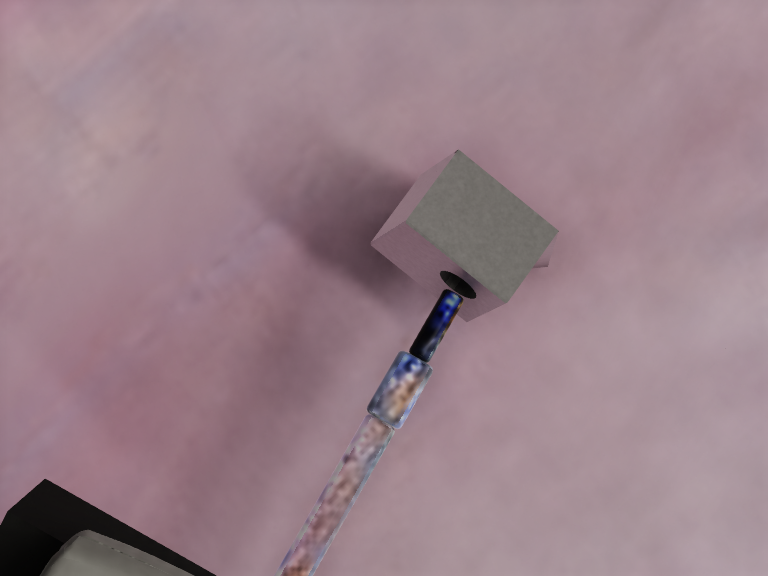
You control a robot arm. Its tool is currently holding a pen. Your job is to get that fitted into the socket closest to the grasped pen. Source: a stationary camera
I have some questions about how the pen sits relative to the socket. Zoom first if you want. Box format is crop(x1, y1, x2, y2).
crop(350, 240, 520, 410)
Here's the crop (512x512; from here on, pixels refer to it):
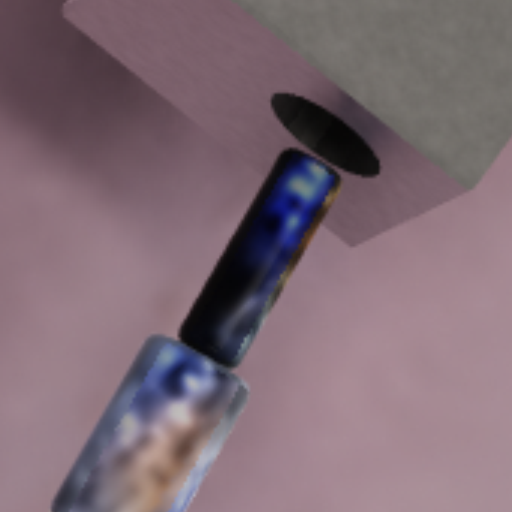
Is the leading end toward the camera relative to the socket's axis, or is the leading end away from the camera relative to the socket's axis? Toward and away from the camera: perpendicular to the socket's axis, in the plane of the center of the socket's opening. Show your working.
Leading end at [316, 160], socket at [325, 135]
Gap along the axis ≈ 1.1 mm
Pushed straight in, it lands at [324, 149]
Its miss has a component of 12.8 px away from the camera
Scale that way ≈ 3.84 px/mm
Offset = 12.8 / 3.84 = 3.3 mm
Answer: Away
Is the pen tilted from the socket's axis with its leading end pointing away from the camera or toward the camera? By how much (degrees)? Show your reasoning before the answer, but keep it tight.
If it were straight, the pen would be seen about 71° from end-on
It's seen about 85° from end-on
Its back end leans 85 - 71 = 14° away from the camera, so its leading end points toward the camera
Answer: 14° toward
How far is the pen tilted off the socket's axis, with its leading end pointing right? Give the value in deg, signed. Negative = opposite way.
-6
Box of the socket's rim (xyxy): [270, 92, 380, 177]
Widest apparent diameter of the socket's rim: 133 px
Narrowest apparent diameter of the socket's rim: 43 px
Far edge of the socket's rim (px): [313, 152]
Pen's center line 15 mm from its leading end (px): [228, 314]
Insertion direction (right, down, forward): [0.56, -0.77, 0.31]
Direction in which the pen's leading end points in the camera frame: [0.50, -0.86, 0.07]
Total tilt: 15°
